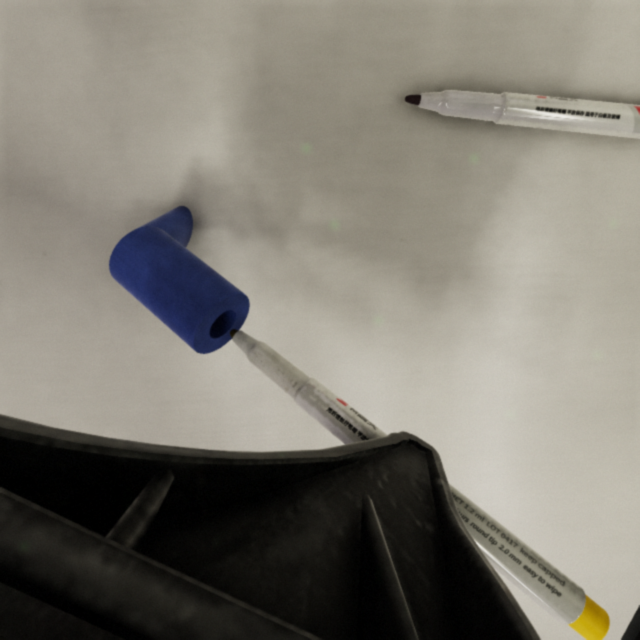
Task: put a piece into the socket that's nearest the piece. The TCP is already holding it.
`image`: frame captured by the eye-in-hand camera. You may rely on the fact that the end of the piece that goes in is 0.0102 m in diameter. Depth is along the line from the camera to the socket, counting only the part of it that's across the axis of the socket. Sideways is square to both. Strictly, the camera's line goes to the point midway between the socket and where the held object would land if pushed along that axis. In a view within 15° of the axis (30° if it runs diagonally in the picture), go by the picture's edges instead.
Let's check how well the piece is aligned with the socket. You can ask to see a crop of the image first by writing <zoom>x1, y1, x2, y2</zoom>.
<zoom>200, 290, 330, 420</zoom>
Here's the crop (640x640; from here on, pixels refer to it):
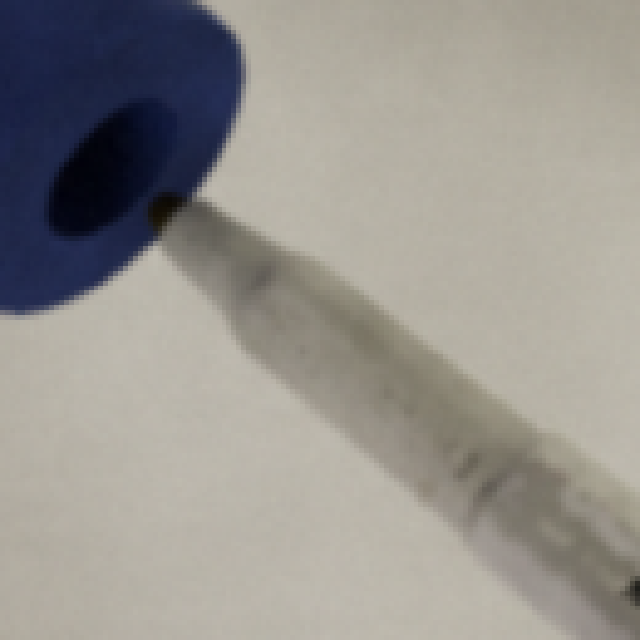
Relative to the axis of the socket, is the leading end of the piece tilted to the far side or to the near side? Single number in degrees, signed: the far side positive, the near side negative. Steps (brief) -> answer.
If it were straight, the piece would be seen about 63° from end-on
It's seen about 68° from end-on
Its rear end leans 68 - 63 = 5° to the far side, so its leading end points to the near side
=> -5
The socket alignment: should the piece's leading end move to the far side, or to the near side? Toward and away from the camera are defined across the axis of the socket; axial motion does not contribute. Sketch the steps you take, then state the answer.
Leading end at (154, 202), socket at (114, 169)
Gap along the axis ≈ 1.0 mm
Pushed straight in, it lands at (144, 194)
Its miss has a component of 39.1 px to the far side
Scale that way ≈ 6.99 px/mm
Offset = 39.1 / 6.99 = 5.6 mm
=> Near side
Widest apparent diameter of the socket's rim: 174 px
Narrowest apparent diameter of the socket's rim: 82 px
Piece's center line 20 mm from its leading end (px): (375, 380)
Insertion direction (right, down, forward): [-0.76, -0.57, 0.30]
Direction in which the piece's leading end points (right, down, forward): [-0.78, -0.58, 0.22]
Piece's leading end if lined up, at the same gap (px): (124, 177)
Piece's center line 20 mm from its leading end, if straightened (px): (367, 379)
